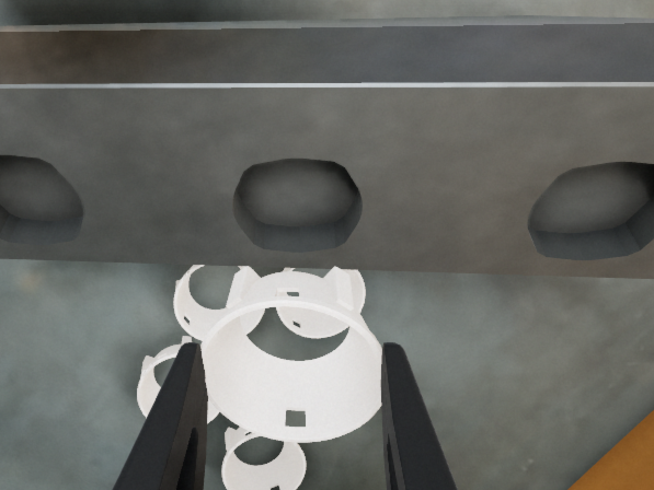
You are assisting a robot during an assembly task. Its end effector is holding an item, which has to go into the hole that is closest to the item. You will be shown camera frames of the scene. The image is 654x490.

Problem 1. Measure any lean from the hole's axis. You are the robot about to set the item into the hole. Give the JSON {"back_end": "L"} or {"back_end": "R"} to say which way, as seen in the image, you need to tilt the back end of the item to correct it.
{"back_end": "R"}
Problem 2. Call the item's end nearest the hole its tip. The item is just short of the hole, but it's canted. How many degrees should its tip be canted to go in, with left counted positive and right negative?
+2°
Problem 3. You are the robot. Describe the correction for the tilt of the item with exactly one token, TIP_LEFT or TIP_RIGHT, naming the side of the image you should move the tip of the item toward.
TIP_LEFT
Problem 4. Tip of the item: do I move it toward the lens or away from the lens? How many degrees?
Toward the lens, 13°
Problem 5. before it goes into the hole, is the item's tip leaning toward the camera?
no
